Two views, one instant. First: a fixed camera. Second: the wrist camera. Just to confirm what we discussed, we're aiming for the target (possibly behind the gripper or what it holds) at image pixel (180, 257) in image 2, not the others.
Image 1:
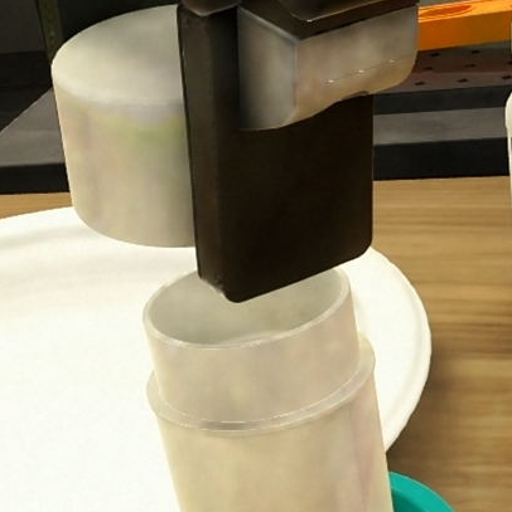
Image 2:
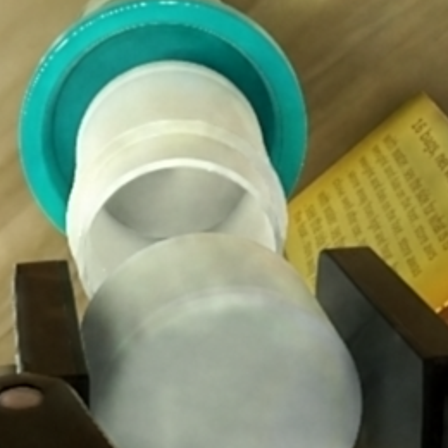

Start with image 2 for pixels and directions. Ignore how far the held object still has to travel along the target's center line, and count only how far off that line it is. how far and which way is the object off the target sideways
0.7 mm right
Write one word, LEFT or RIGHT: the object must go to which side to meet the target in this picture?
LEFT
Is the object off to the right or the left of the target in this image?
The right
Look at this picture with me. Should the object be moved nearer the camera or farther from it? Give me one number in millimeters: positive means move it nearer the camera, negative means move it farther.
+5.0 mm
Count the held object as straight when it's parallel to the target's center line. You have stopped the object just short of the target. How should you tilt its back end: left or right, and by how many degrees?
Left, 7°
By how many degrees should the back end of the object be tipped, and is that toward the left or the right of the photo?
7°, toward the left.
